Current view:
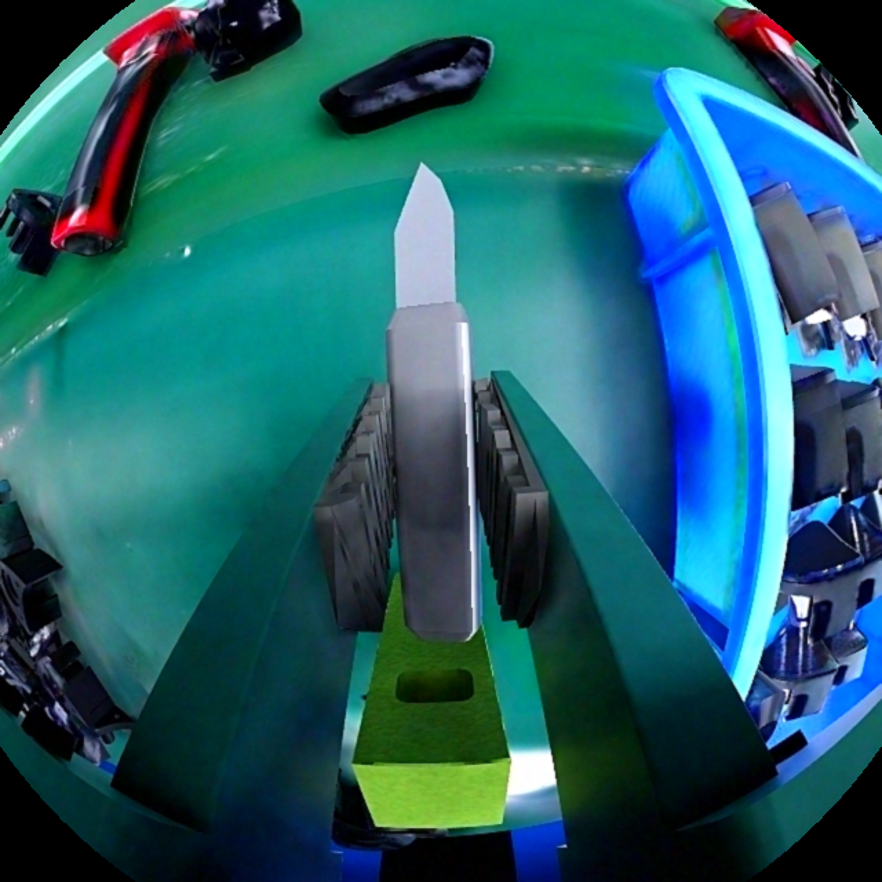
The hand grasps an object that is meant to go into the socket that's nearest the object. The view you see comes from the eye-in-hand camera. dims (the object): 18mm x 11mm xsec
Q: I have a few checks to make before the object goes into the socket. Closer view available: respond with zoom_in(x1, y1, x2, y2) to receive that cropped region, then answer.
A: zoom_in(320, 320, 720, 720)
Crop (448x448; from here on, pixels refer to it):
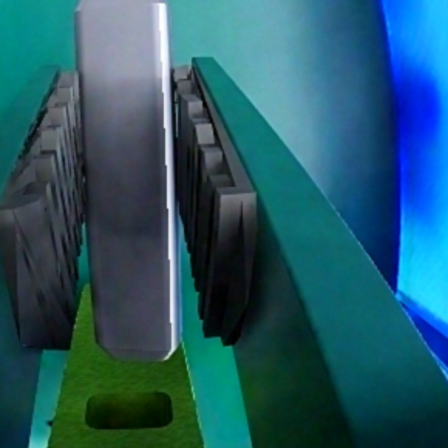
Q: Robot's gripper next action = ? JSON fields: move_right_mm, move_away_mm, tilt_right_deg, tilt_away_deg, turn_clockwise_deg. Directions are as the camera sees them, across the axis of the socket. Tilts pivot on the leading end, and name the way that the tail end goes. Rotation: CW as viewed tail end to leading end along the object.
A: {"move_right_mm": -3.3, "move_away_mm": -2.1, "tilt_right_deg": 0, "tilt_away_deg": -1, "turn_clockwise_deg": -11}
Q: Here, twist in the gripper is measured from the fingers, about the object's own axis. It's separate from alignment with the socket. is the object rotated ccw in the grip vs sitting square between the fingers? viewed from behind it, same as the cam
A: no
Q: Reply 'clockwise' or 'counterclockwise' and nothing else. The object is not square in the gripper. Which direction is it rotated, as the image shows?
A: clockwise
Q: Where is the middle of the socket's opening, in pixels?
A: (128, 410)
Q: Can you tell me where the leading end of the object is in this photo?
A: (139, 350)
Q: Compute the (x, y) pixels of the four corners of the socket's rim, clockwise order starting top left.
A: (88, 393), (169, 390), (174, 426), (83, 429)
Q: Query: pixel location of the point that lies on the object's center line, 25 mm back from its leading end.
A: (134, 246)
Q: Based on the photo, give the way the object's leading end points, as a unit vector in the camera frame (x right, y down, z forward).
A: [0.05, 1.00, 0.08]
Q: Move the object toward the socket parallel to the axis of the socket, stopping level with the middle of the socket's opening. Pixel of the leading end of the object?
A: (142, 403)
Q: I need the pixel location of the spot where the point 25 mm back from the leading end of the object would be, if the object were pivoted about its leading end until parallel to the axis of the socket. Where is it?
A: (134, 247)
